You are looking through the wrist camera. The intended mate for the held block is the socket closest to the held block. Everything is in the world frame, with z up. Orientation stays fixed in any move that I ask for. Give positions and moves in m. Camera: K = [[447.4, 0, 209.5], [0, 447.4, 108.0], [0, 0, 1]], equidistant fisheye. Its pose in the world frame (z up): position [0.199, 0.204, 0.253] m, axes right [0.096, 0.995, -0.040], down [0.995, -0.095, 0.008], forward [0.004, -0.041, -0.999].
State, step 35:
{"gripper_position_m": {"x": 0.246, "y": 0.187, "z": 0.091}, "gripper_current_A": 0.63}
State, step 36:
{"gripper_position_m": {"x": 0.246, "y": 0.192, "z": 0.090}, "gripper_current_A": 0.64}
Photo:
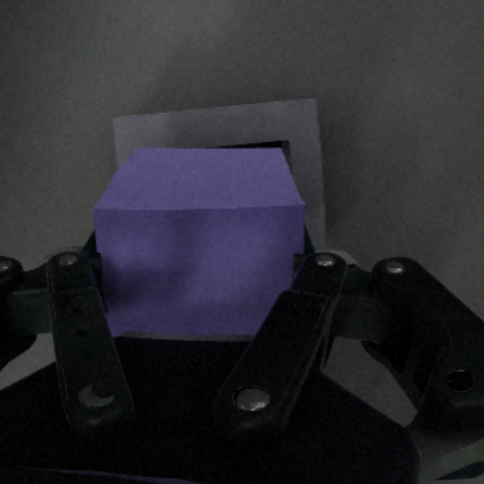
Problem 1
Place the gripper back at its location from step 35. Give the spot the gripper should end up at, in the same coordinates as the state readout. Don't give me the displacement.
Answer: {"x": 0.246, "y": 0.187, "z": 0.091}

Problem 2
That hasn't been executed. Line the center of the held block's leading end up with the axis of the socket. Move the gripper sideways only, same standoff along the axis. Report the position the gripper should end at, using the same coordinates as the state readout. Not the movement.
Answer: {"x": 0.249, "y": 0.199, "z": 0.090}

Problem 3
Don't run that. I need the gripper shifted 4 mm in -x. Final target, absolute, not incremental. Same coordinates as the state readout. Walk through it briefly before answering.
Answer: Now at {"x": 0.246, "y": 0.192, "z": 0.090}
Move by {"x": -0.004, "y": 0.000, "z": 0.000}
x: 0.246 - 0.004 = 0.242
y: 0.192 + 0.000 = 0.192
z: 0.090 + 0.000 = 0.090
Answer: {"x": 0.242, "y": 0.192, "z": 0.090}
